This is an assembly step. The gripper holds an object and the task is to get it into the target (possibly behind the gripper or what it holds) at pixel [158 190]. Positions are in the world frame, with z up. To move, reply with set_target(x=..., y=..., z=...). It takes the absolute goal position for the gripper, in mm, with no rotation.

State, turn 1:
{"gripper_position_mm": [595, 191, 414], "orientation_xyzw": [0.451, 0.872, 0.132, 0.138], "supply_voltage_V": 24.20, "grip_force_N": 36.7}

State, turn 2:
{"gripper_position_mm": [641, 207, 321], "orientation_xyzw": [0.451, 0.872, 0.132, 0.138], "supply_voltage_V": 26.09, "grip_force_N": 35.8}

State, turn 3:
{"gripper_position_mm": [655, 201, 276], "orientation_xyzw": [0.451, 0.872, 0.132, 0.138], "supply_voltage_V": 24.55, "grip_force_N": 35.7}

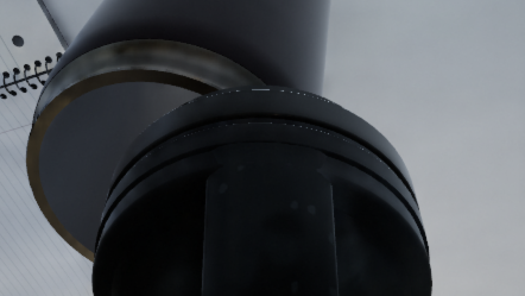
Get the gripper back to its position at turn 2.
set_target(x=641, y=207, z=321)
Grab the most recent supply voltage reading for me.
24.55 V
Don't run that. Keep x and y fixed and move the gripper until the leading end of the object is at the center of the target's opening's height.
set_target(x=655, y=201, z=270)
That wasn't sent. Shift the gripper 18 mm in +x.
set_target(x=673, y=201, z=276)
